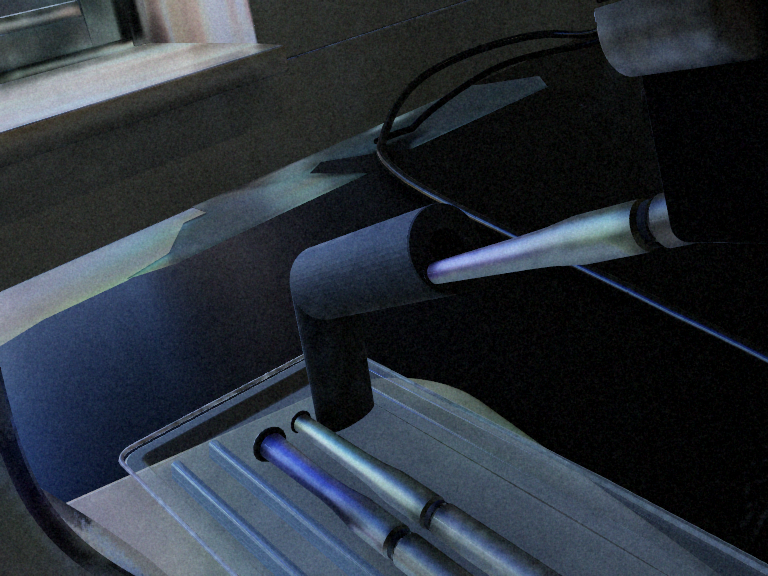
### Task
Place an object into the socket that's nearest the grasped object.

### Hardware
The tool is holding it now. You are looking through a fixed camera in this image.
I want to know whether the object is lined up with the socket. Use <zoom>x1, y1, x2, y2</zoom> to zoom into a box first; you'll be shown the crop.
<zoom>380, 170, 550, 340</zoom>
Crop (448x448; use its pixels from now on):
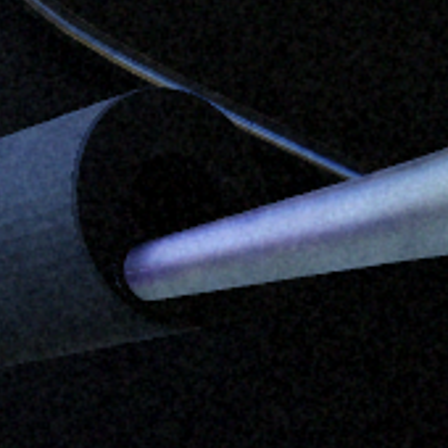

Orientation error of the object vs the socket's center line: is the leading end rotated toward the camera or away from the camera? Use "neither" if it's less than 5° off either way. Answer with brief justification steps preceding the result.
If it were straight, the object would be seen about 38° from end-on
It's seen about 40° from end-on
Its tail end leans 40 - 38 = 2° away from the camera, so its leading end points toward the camera
=> neither

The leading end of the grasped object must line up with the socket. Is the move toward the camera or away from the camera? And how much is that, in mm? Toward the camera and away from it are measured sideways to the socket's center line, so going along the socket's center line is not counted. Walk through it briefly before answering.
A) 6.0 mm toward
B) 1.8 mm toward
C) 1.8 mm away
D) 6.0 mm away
Leading end at (140, 272), socket at (176, 207)
Gap along the axis ≈ 0.4 mm
Pushed straight in, it lands at (137, 272)
Its miss has a component of 53.9 px toward the camera
Scale that way ≈ 8.93 px/mm
Offset = 53.9 / 8.93 = 6.0 mm
=> D

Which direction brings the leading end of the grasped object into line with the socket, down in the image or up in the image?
Up
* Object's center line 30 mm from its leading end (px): (386, 216)
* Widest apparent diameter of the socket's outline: 112 px
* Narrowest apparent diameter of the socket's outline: 87 px
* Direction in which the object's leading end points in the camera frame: [-0.58, 0.13, 0.81]
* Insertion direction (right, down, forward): [-0.54, 0.13, 0.83]
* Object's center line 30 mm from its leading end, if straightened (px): (375, 215)
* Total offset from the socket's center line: 7.7 mm
